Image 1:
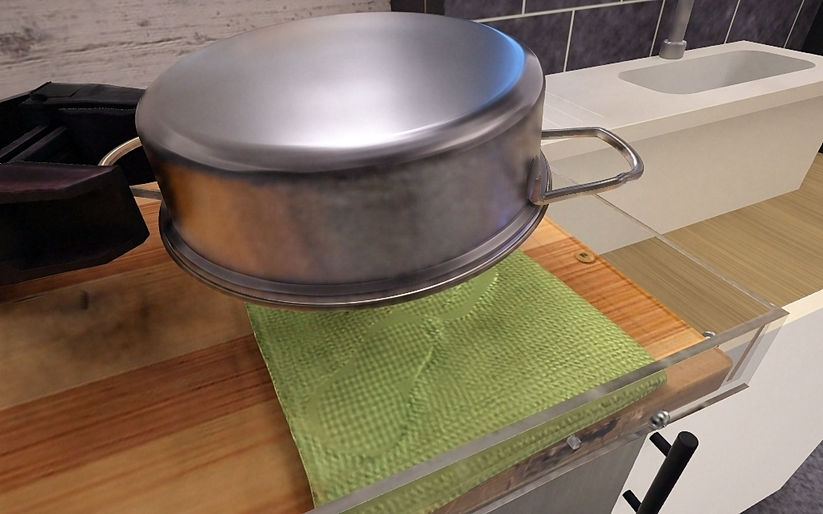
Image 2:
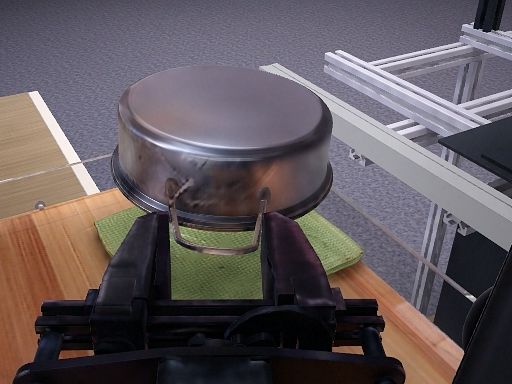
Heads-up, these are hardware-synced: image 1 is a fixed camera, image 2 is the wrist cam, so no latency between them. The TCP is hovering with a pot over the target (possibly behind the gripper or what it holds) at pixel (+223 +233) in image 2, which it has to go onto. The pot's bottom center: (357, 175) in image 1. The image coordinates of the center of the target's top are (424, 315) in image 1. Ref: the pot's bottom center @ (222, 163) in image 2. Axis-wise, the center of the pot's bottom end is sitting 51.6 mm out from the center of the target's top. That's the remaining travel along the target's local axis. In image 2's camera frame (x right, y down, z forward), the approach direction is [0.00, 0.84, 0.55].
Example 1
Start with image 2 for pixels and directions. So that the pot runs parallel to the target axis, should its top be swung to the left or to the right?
left
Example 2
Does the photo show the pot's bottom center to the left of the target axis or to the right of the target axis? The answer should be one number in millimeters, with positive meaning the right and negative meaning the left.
+1
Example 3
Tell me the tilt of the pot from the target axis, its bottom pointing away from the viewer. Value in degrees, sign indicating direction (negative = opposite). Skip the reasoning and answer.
+1
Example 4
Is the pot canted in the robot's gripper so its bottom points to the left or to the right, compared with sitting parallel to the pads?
left
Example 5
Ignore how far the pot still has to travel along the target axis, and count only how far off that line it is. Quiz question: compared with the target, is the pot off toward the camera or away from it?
Toward it
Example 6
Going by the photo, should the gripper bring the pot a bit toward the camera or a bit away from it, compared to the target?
A bit away from the camera, 17 mm.
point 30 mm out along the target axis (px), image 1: (422, 240)
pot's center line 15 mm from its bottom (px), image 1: (349, 122)
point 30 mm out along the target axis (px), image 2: (221, 184)
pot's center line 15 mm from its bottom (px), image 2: (224, 133)
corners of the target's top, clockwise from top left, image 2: (86, 219), (254, 162), (371, 248), (177, 344)
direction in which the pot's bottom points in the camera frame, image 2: [-0.09, 0.83, 0.55]
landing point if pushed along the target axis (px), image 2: (226, 254)
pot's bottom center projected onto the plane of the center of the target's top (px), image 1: (374, 316)
